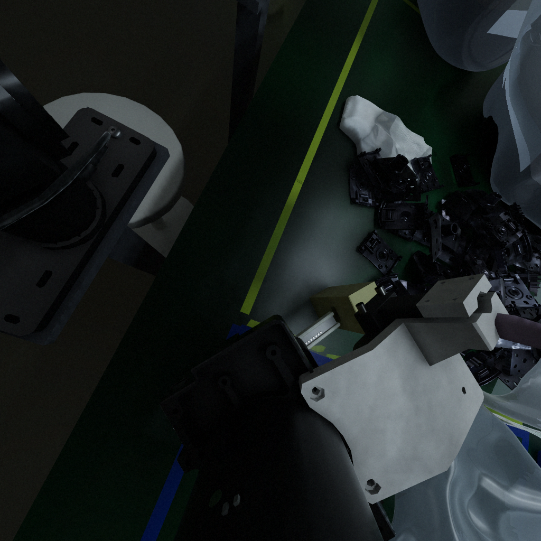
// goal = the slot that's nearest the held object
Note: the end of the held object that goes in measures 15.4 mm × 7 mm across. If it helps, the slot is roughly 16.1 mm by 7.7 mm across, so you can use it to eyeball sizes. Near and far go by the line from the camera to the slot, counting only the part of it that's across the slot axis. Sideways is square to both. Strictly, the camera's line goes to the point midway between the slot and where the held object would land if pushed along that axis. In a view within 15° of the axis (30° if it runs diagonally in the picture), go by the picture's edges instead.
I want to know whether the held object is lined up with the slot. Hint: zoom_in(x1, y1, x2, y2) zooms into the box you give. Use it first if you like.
zoom_in(280, 260, 380, 360)
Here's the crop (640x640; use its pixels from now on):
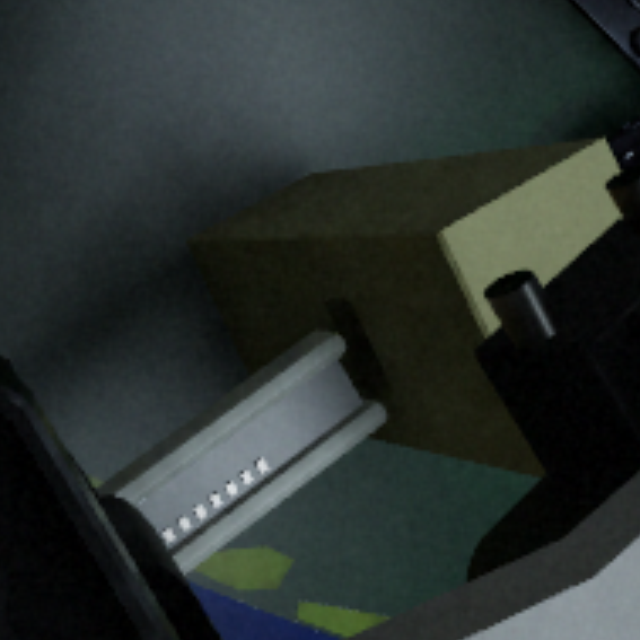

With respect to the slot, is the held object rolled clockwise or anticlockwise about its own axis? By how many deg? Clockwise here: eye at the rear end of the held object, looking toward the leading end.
0°
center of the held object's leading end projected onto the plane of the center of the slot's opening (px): [370, 362]
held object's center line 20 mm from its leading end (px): [250, 449]

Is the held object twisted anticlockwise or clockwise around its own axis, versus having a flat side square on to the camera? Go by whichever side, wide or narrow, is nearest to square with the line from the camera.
clockwise
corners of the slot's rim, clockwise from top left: [322, 298], [350, 299], [397, 399], [367, 394]

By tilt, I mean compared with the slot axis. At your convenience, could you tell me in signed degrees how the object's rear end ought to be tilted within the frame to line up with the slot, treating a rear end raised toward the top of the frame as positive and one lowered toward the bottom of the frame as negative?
+5°
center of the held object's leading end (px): [354, 371]
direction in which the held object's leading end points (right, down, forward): [0.83, -0.49, 0.27]
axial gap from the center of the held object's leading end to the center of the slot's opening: 3 mm

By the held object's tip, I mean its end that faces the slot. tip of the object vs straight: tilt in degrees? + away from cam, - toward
-3°

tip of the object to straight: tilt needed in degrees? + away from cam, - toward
+3°
